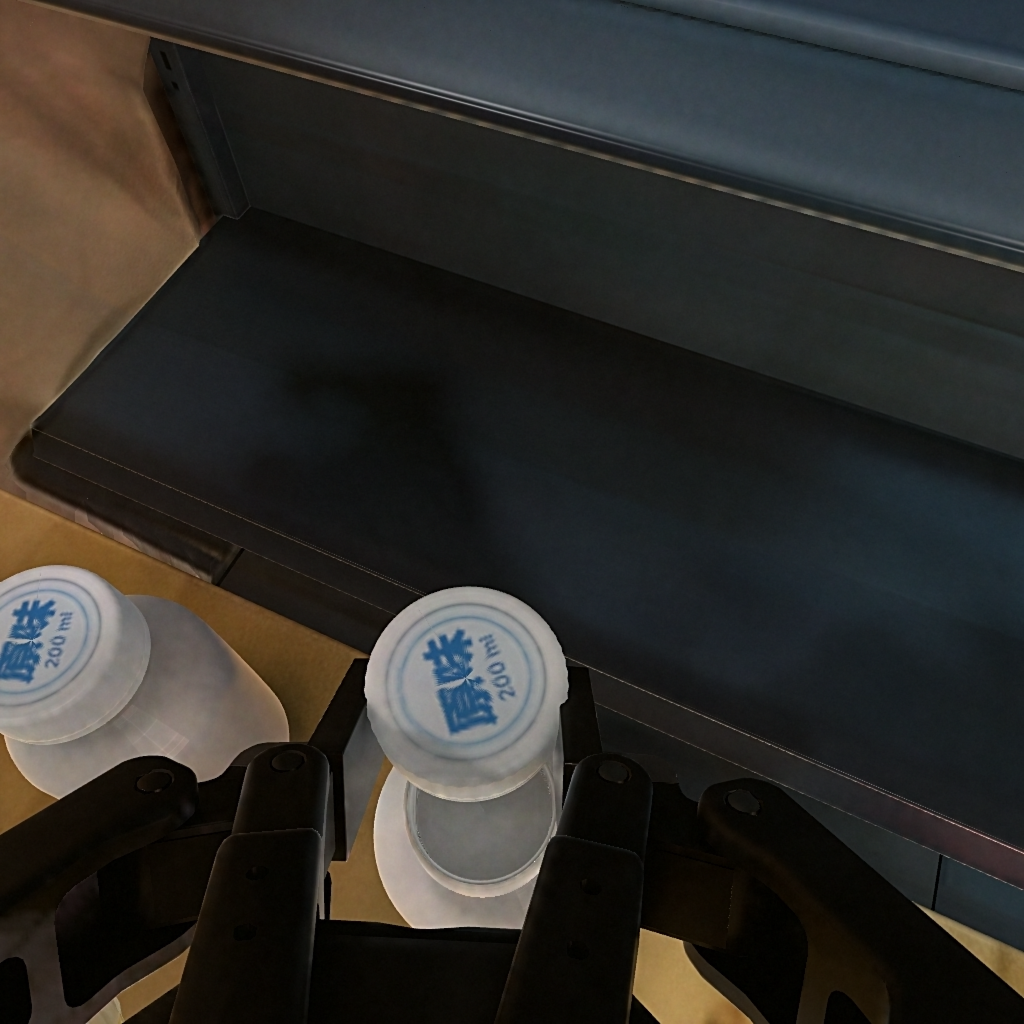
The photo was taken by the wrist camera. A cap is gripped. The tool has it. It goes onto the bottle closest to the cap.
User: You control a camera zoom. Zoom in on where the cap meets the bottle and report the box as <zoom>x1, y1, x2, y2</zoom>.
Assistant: <zoom>240, 504, 760, 1024</zoom>
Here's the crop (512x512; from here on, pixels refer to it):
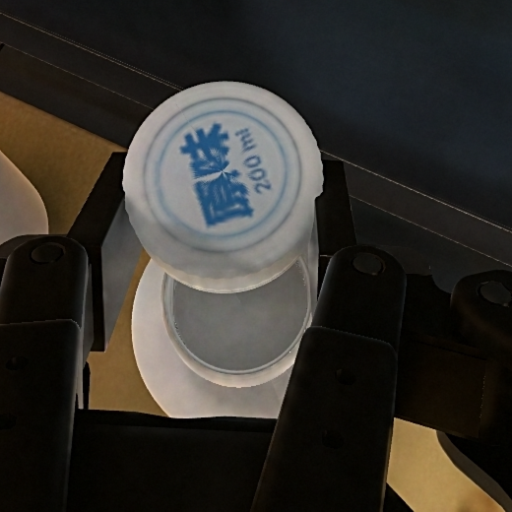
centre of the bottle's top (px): (238, 292)
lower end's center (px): (227, 194)
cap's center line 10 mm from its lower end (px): (224, 181)
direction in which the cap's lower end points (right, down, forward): [0.01, 0.49, 0.87]
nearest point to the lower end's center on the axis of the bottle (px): (237, 284)
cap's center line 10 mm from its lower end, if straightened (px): (224, 181)
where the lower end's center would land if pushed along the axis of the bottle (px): (229, 206)
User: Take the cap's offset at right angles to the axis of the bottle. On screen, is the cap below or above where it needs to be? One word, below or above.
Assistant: above
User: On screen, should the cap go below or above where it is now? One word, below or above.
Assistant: below
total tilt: 0°
